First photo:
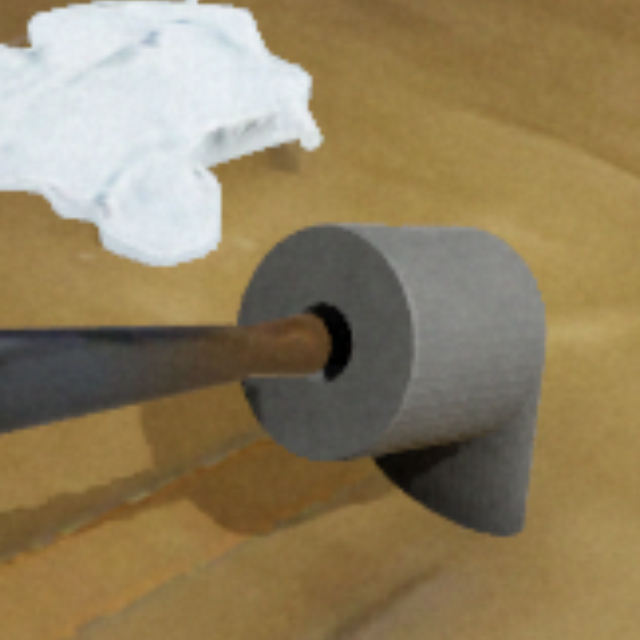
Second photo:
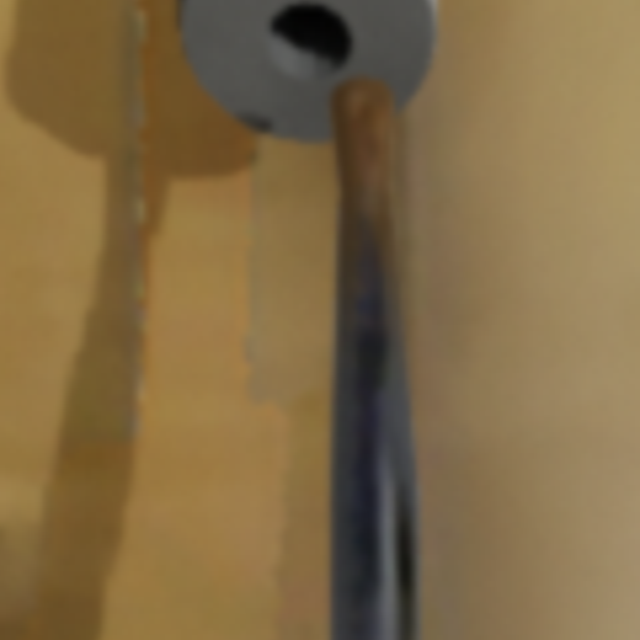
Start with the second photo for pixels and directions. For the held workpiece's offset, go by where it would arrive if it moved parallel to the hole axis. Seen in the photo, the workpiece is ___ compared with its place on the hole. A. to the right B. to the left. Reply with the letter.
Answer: A
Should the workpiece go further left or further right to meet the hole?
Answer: left
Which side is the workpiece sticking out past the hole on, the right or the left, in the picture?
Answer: right
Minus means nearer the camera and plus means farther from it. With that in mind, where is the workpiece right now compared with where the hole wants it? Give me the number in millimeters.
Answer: -2.5 mm
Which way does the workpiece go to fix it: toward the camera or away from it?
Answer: Away from the camera, 2.5 mm.
